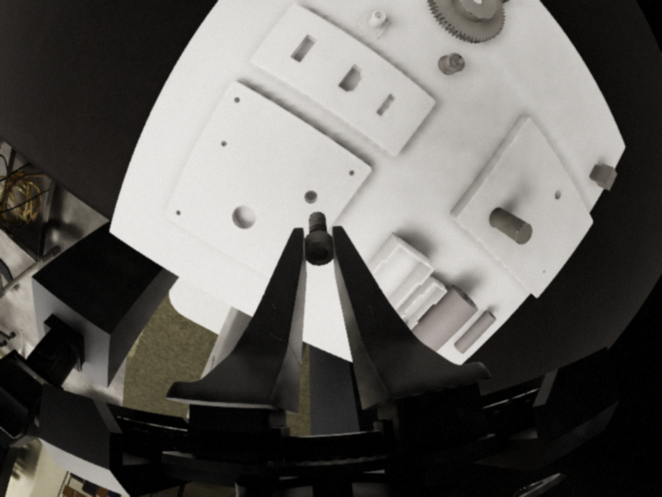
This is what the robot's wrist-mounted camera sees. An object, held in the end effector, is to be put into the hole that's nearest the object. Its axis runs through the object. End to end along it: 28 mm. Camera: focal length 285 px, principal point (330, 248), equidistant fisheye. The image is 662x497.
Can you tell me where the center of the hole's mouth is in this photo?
(311, 197)
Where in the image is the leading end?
(317, 218)
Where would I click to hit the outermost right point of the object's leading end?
(325, 218)
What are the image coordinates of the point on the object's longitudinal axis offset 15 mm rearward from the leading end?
(318, 235)
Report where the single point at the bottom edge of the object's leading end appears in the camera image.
(317, 225)
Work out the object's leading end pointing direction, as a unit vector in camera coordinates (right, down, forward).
[-0.07, -0.60, 0.80]
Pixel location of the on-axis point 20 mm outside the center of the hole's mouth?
(311, 205)
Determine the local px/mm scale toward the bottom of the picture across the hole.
1.4
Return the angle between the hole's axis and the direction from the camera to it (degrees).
15
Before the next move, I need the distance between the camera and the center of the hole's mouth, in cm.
19.4 cm
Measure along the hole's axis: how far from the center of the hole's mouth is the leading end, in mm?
Can't tell exactly from nearly end-on: about 52 to 73 mm. A look from the side would help.
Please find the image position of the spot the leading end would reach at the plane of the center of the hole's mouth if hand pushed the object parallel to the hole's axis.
(315, 191)
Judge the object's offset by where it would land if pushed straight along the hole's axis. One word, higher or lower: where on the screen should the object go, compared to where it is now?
lower
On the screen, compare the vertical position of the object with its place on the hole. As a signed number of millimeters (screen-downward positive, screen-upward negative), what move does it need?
+3.9 mm
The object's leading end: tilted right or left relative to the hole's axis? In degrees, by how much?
0 degrees
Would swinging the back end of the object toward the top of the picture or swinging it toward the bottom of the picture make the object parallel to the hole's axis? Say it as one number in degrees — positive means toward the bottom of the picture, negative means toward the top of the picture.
-12
